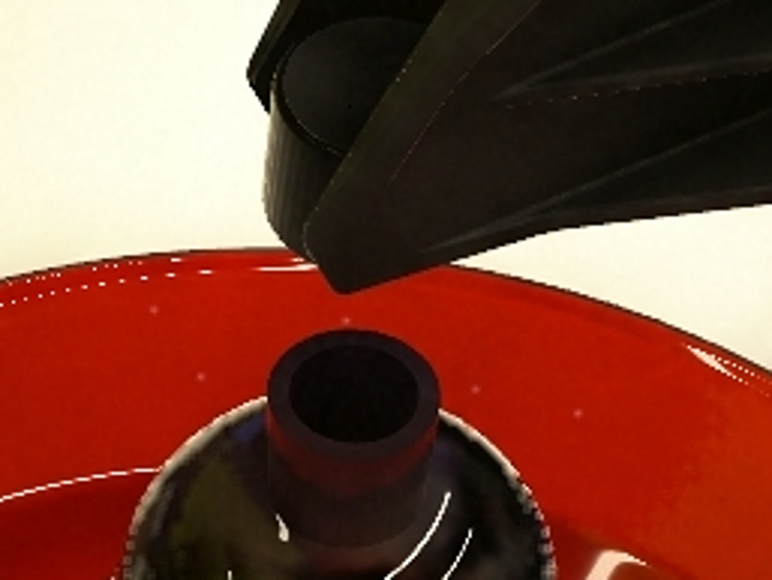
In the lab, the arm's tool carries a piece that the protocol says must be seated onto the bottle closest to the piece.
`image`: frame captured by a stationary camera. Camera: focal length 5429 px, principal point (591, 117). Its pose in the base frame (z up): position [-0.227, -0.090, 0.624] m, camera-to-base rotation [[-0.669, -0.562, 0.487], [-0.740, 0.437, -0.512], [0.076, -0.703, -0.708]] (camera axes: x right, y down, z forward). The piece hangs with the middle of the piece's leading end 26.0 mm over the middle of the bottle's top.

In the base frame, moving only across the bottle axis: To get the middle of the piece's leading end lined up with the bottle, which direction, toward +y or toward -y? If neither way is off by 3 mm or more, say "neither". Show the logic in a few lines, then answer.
Move to the right ≈ -0.2 mm, along [-0.68, -0.73, 0.00]
Move away from the viewer ≈ -8.6 mm, along [0.73, -0.68, 0.00]
y: -0.2 × -0.73 + -8.6 × -0.68 = 6.0 mm
Answer: +y

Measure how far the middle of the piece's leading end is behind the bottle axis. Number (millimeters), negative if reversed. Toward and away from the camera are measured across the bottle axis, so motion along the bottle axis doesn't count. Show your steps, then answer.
Leading end at (368, 202), bottle at (354, 393)
Gap along the axis ≈ 26.0 mm
Pushed straight on, it lands at (359, 343)
Its miss has a component of 50.5 px away from the viewer
Scale that way ≈ 5.86 px/mm
Offset = 50.5 / 5.86 = 8.6 mm
Answer: 8.6

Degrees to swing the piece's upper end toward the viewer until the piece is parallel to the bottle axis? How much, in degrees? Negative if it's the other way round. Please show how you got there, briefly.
If it were straight, the piece would be seen about 44° from end-on
It's seen about 44° from end-on
Its upper end leans 44 - 44 = 0°
Answer: 0

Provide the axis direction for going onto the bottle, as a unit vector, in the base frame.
[0.00, 0.00, -1.00]

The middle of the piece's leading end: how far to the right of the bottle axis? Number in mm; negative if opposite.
0.2

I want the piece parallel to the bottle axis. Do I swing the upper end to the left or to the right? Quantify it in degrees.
left, 1°

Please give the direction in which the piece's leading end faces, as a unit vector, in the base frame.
[0.00, 0.02, -1.00]
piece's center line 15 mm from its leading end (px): (376, 116)
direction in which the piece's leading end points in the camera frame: [-0.09, 0.71, 0.70]
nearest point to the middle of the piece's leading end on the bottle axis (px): (363, 252)
